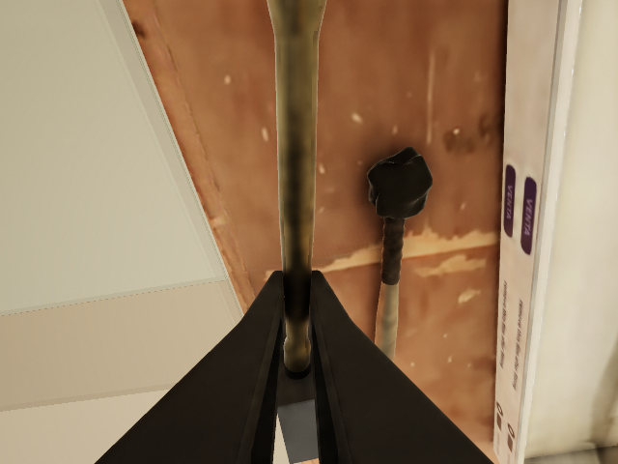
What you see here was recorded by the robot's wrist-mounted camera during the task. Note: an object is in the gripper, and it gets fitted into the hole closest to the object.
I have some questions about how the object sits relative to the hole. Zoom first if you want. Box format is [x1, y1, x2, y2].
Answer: [230, 280, 360, 410]
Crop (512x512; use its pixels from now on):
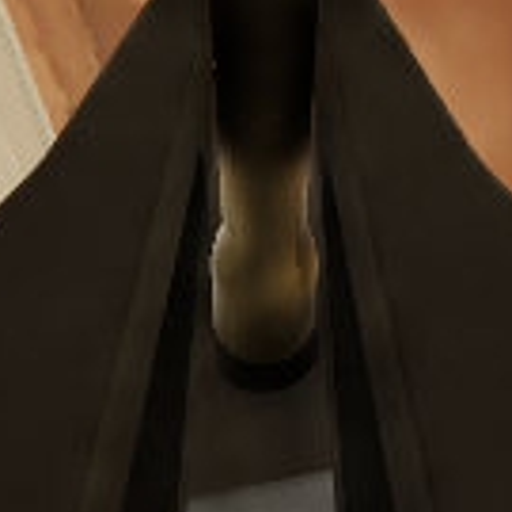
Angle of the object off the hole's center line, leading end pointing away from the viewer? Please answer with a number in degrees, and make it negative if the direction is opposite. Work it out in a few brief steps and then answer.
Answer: If it were straight, the object would be seen about 39° from end-on
It's seen about 36° from end-on
Its rear end leans 39 - 36 = 3° toward the viewer, so its leading end points away from the viewer
Answer: 3
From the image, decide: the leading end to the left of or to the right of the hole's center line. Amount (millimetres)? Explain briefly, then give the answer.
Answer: Leading end at (264, 321), hole at (266, 343)
Gap along the axis ≈ 2.7 mm
Pushed straight in, it lands at (267, 339)
Its miss has a component of 1.1 px to the right
Scale that way ≈ 10.11 px/mm
Offset = 1.1 / 10.11 = 0.1 mm
Answer: 0.1 mm right
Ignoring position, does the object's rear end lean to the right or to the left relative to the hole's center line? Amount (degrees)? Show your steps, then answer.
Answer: Leading end at (264, 321)
30 mm back along its center line: (264, 100)
If it were straight, that would be at (226, 89)
The difference has a component of 35.5 px to the right
At about 11.61 px/mm, that's 35.5 / 11.61 = 3.1 mm
Its rear end leans asin(3.1 / 30) = 6° that way, so its leading end points to the left
Answer: 6 degrees right
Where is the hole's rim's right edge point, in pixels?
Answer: (321, 331)
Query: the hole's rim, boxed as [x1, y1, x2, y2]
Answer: [211, 296, 322, 393]
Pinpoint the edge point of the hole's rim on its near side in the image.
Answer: (274, 391)
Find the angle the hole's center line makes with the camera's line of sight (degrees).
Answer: 38
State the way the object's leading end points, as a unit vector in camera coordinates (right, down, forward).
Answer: [-0.02, 0.84, 0.54]
